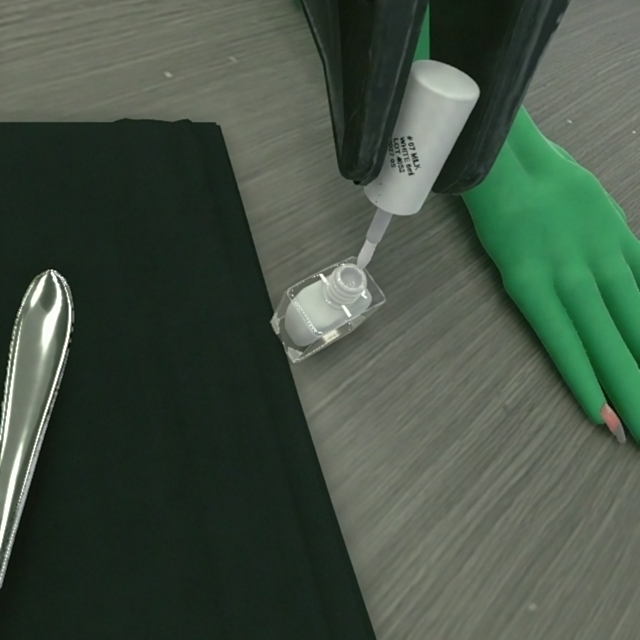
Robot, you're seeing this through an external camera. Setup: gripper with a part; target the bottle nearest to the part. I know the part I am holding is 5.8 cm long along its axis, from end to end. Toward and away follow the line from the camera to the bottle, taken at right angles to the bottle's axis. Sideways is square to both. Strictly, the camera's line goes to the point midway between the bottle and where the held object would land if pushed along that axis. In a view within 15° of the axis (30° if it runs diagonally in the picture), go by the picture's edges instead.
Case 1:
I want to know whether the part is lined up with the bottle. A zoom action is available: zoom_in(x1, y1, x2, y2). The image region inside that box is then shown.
zoom_in(310, 160, 460, 310)
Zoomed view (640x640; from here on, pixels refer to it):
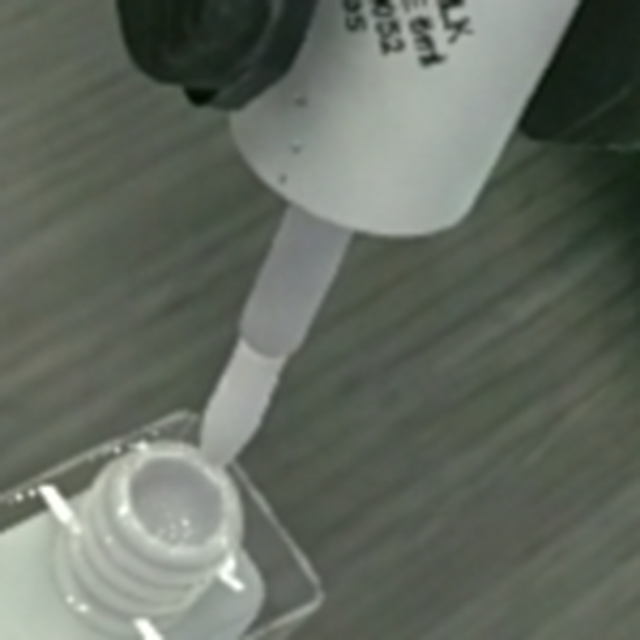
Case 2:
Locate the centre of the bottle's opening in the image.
(178, 500)
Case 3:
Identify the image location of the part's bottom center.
(213, 458)
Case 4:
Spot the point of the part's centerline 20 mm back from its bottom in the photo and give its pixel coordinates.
(311, 240)
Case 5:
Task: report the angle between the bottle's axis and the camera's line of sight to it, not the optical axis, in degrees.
34.8
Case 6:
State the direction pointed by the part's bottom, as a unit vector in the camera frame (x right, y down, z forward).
[-0.25, 0.60, 0.76]
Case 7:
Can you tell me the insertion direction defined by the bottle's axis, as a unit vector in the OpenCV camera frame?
[-0.29, 0.37, 0.88]
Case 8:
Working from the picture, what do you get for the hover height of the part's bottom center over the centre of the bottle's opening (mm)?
6.5
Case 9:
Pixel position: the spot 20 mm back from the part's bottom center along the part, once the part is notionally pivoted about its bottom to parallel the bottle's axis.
(333, 306)
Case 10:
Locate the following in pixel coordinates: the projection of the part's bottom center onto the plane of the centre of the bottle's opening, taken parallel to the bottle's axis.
(180, 500)
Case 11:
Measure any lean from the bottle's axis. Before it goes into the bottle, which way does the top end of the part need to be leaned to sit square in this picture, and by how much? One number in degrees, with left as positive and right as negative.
-10.5°
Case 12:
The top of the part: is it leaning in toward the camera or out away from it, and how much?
Out away from the camera, 11.2 degrees
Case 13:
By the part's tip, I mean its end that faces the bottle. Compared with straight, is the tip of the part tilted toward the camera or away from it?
The tip is tilted 11.2° toward the camera.
